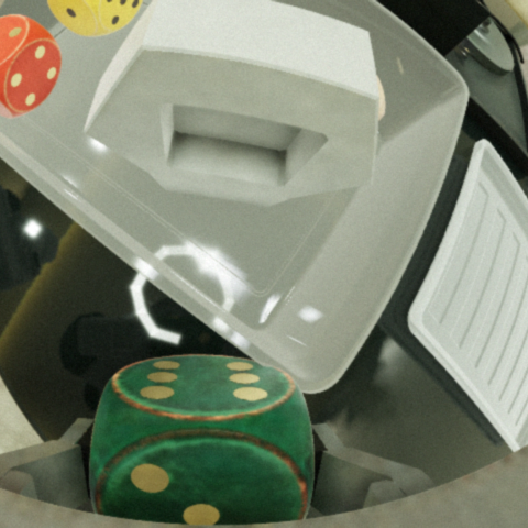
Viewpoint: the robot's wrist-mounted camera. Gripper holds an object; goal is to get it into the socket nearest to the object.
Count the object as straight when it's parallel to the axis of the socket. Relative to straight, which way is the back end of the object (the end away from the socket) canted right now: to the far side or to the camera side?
Far side
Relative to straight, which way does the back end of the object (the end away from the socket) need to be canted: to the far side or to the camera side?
Camera side
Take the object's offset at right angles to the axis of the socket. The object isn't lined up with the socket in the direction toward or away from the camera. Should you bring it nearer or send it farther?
Farther
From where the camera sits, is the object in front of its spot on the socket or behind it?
in front
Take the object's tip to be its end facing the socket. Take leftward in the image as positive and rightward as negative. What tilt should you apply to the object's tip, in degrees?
-7.3°
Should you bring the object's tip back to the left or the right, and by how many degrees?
The right, 7.3°
